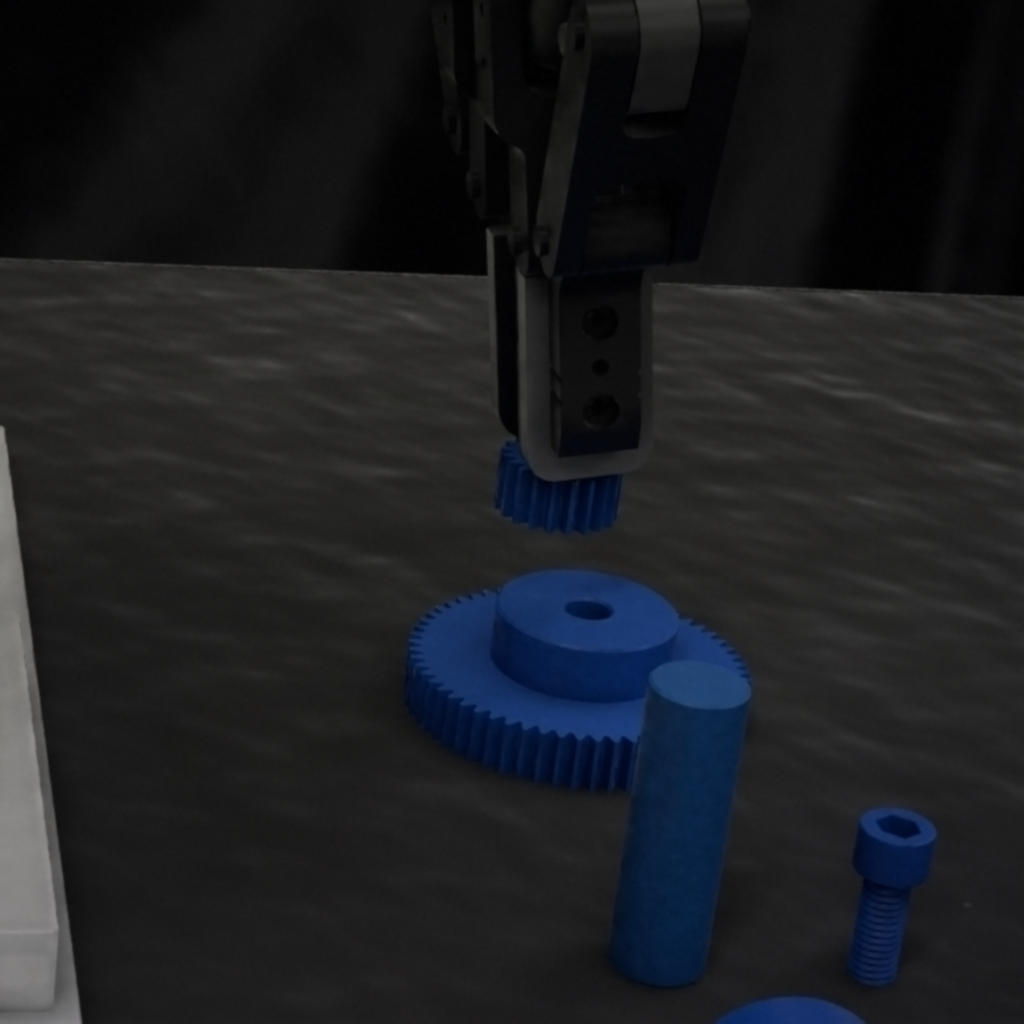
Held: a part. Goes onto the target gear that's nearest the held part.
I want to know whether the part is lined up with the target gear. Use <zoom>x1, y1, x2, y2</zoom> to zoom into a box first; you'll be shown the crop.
<zoom>230, 340, 780, 890</zoom>
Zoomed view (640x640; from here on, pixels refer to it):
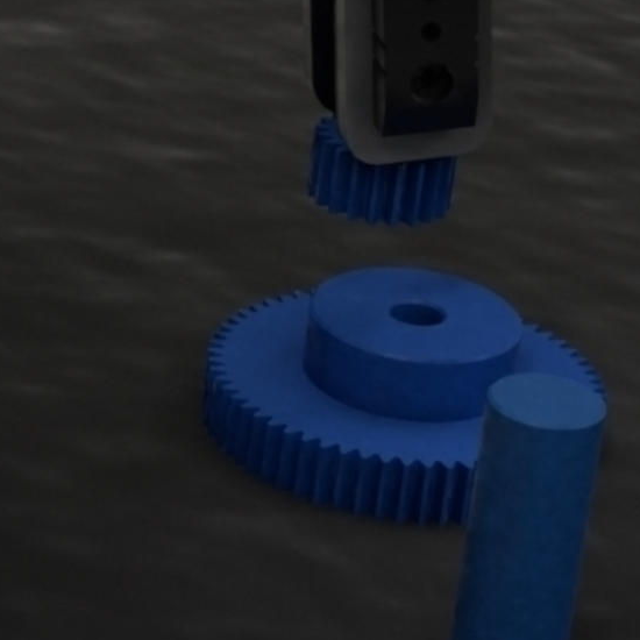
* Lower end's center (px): [378, 198]
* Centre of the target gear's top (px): [416, 312]
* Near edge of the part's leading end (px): [374, 225]
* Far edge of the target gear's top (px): [422, 268]
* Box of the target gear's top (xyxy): [309, 266, 523, 360]
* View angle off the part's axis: 68 deg
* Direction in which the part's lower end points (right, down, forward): [-0.12, 0.92, 0.38]
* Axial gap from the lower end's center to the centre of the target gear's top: 16.9 mm
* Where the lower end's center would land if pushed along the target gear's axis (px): [364, 299]
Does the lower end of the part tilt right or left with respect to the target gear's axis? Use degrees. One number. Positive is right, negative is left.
0
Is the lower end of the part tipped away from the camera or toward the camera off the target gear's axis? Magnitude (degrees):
1 deg toward
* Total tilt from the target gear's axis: 1 deg
